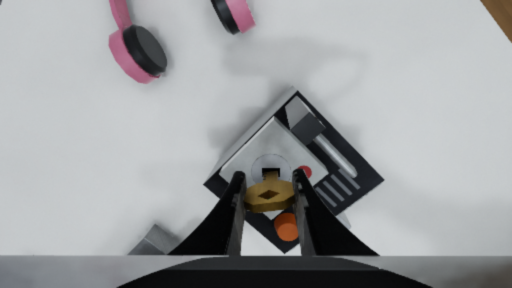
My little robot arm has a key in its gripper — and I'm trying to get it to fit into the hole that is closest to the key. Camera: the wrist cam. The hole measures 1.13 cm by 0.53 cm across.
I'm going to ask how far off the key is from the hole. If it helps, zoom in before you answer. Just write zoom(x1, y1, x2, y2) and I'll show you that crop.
zoom(200, 130, 300, 230)
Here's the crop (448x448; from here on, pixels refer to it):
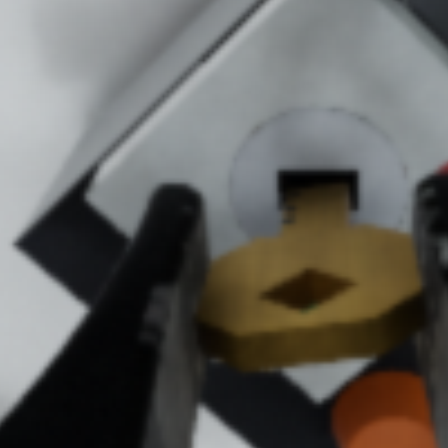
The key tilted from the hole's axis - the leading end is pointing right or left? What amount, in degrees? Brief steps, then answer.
Leading end at [318, 191]
50 mm back along its center line: [308, 330]
If it were straight, that would be at [310, 371]
The difference has a component of 3.7 px left
At about 8.39 px/mm, that's 3.7 / 8.39 = 0.4 mm
Its tail end leans asin(0.4 / 50) = 0° that way
So: 0 deg
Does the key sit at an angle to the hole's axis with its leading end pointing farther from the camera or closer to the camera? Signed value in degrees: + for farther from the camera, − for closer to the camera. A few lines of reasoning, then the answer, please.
Leading end at [318, 191]
50 mm back along its center line: [308, 330]
If it were straight, that would be at [310, 371]
The difference has a component of 39.8 px closer to the camera
At about 7.2 px/mm, that's 39.8 / 7.2 = 5.5 mm
Its tail end leans asin(5.5 / 50) = 6° that way, so its leading end points farther from the camera
So: 6
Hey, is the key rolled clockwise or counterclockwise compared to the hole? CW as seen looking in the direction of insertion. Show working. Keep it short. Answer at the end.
Across its leading end, its midline runs from [292, 195] to [345, 188]
Matched to the hole, that would run from [291, 191] to [345, 191]
So it's rolled about 8° counterclockwise
So: counterclockwise
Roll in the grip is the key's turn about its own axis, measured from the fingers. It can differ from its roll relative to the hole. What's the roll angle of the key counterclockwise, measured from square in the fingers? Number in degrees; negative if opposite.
8
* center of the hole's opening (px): [318, 190]
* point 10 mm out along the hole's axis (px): [317, 218]
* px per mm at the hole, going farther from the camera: 5.4
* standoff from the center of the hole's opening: 0.4 mm
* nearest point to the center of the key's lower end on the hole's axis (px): [318, 191]
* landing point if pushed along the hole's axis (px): [318, 191]
